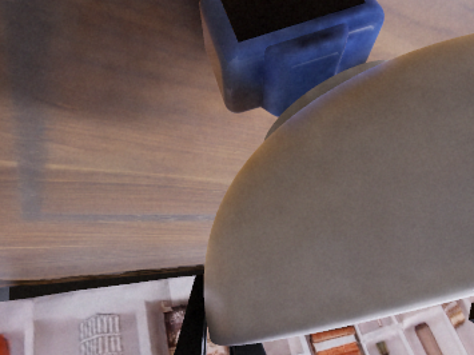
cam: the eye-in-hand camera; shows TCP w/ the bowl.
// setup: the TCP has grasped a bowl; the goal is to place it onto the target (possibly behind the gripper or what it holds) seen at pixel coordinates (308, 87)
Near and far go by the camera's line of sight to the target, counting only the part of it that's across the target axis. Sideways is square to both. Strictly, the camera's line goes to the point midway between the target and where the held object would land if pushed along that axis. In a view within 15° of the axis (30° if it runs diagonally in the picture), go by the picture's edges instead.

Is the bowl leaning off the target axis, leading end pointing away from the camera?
no
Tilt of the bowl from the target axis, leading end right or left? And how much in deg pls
left, 2°
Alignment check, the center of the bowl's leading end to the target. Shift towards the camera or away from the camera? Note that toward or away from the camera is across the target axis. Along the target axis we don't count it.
towards
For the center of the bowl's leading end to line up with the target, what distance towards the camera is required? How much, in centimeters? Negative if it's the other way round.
0.5
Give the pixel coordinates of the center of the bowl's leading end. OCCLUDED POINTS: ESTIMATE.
[328, 119]
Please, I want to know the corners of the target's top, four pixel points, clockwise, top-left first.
[286, 65], [346, 46], [326, 106], [278, 120]
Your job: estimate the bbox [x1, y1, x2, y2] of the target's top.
[278, 46, 346, 120]
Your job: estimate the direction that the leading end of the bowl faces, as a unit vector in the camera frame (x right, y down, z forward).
[-0.30, -0.89, 0.33]
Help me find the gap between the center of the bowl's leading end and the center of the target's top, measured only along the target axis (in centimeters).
1.5 cm
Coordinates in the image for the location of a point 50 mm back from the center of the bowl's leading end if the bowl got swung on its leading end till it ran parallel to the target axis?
[389, 233]
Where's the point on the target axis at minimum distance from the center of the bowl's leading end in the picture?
[323, 115]
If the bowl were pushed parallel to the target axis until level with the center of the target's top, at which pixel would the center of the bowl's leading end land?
[313, 93]
